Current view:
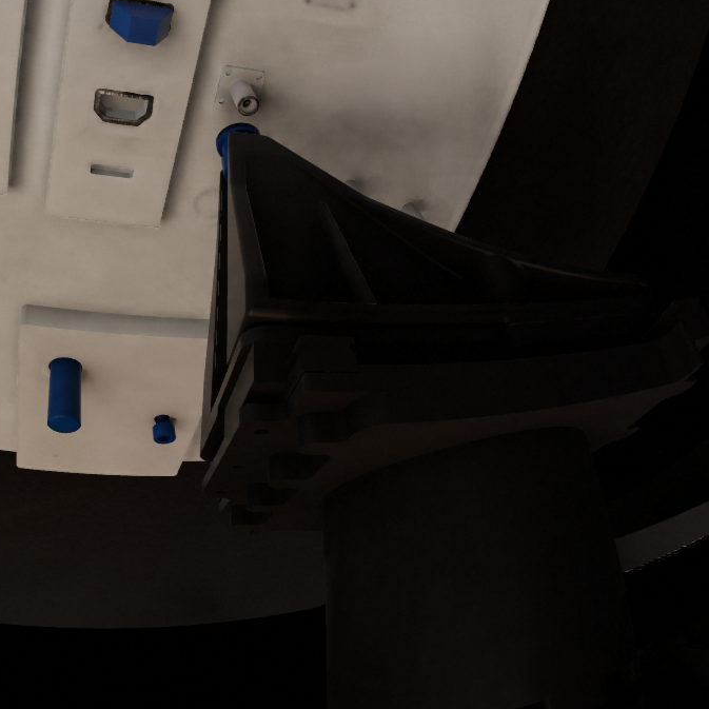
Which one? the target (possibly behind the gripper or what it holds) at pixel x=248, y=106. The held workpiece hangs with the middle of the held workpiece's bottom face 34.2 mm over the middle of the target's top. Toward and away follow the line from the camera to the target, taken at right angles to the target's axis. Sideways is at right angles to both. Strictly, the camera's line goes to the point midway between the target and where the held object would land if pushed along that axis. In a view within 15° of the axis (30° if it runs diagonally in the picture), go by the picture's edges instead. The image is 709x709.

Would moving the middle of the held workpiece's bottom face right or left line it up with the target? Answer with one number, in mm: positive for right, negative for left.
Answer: 7.8
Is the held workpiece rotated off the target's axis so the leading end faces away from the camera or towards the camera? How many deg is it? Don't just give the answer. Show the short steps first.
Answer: If it were straight, the held workpiece would be seen about 32° from end-on
It's seen about 42° from end-on
Its back end leans 42 - 32 = 10° away from the camera, so its leading end points towards the camera
So: towards, 10°
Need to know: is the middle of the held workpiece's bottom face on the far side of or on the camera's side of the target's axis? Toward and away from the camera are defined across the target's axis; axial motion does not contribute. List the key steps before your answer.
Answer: Leading end at (238, 139), target at (248, 106)
Gap along the axis ≈ 34.2 mm
Pushed straight on, it lands at (219, 93)
Its miss has a component of 24.0 px towards the camera
Scale that way ≈ 2.39 px/mm
Offset = 24.0 / 2.39 = 10.0 mm
So: camera's side
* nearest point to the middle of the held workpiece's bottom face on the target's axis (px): (271, 153)
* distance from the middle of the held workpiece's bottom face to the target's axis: 12.7 mm
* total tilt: 11°
